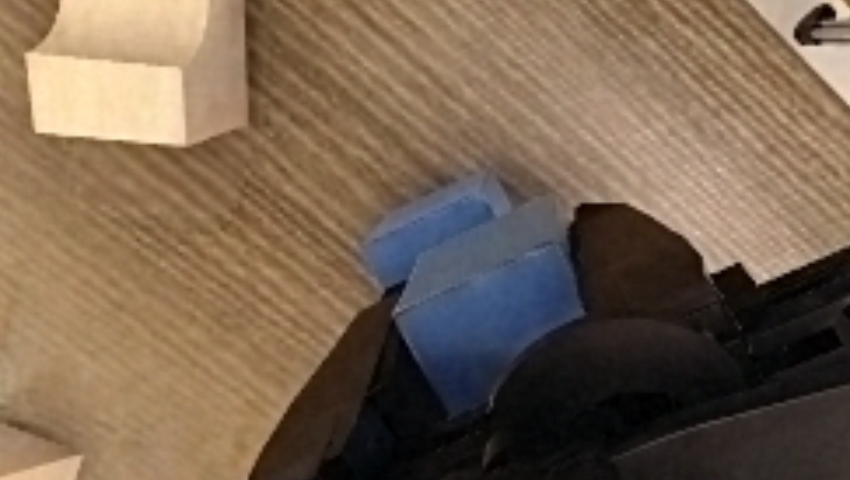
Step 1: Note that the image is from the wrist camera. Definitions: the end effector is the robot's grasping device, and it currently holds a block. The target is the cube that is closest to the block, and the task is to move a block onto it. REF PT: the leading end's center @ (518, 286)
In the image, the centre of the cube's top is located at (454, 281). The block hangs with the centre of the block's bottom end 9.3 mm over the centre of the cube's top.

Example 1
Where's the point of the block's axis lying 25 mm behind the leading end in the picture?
(514, 342)
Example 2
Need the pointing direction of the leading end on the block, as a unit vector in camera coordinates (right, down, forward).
[-0.04, -0.31, 0.95]
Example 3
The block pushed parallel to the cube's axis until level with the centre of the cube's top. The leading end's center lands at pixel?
(519, 271)
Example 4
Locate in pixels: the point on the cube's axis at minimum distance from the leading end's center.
(448, 297)
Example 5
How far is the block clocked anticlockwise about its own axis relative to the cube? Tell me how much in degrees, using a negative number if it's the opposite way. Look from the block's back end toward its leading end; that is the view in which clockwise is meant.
0
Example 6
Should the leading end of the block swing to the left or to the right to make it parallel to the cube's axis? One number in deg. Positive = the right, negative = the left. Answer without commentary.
+1
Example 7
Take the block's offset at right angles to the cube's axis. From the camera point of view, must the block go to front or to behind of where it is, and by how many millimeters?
To behind, 5.4 mm
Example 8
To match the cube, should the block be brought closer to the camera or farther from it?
Farther
